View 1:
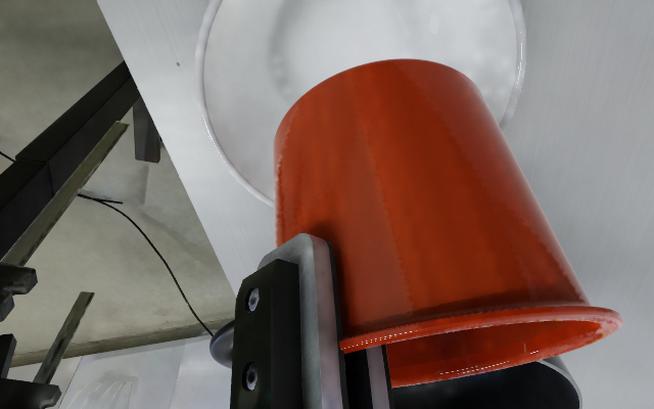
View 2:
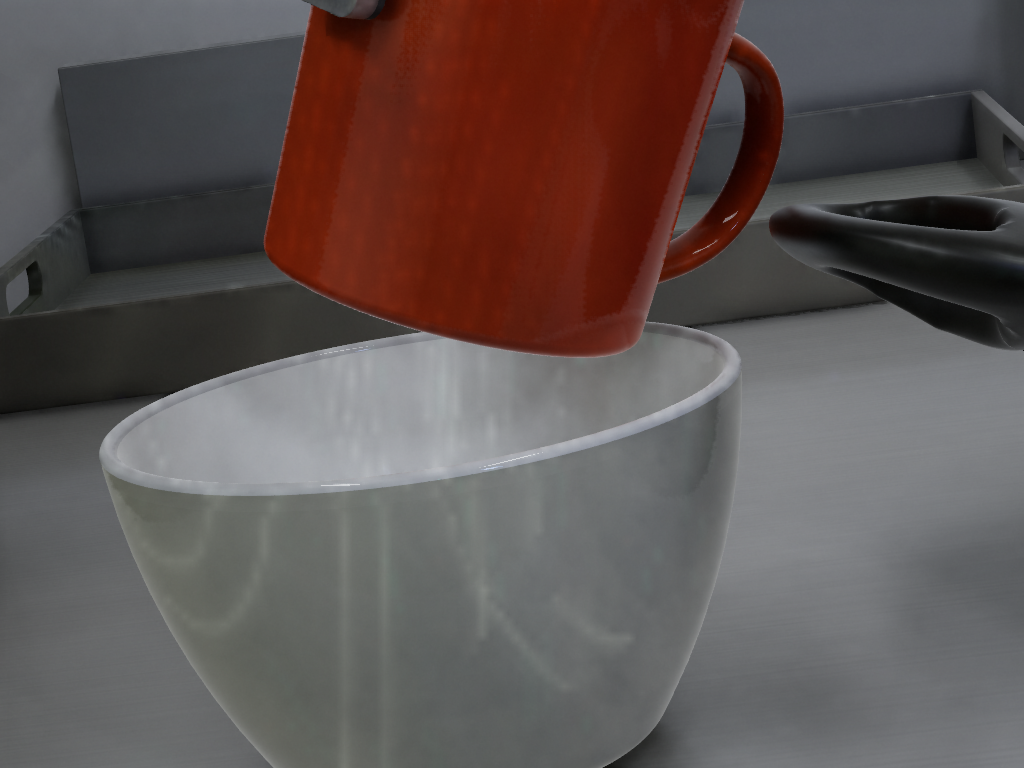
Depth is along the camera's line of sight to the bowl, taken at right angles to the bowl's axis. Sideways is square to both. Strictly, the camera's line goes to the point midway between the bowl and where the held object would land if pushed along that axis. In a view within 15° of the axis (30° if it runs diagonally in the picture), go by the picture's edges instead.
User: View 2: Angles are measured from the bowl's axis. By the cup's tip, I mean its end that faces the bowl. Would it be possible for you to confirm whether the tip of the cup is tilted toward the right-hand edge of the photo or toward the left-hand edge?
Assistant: It is tilted toward the left-hand edge.
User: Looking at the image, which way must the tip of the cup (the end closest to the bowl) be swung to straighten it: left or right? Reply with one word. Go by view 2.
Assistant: right
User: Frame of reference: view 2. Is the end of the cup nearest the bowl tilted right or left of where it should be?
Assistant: left
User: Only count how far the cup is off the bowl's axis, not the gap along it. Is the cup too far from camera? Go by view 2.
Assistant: Yes
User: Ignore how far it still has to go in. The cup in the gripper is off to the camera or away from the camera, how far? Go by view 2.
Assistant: Away from the camera, 1.1 mm.
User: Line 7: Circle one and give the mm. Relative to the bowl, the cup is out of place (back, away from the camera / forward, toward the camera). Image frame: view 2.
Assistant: Back, away from the camera, 1.1 mm
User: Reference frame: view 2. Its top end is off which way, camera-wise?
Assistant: Toward the camera.
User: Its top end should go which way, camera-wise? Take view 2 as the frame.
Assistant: Away from the camera.
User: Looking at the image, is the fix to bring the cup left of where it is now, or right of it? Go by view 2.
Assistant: The fix is to bring it left.
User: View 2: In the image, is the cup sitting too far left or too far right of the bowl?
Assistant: Right
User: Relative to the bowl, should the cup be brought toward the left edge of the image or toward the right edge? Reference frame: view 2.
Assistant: It should be brought toward the left edge.
